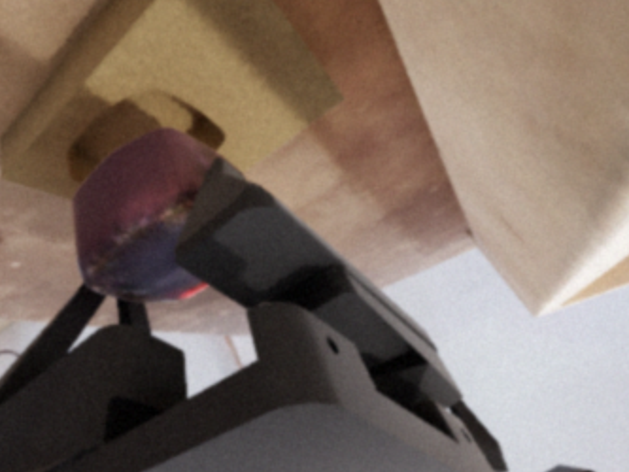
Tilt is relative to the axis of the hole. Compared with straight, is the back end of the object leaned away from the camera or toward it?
Toward the camera
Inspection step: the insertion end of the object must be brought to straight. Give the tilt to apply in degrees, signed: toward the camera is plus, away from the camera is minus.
7°
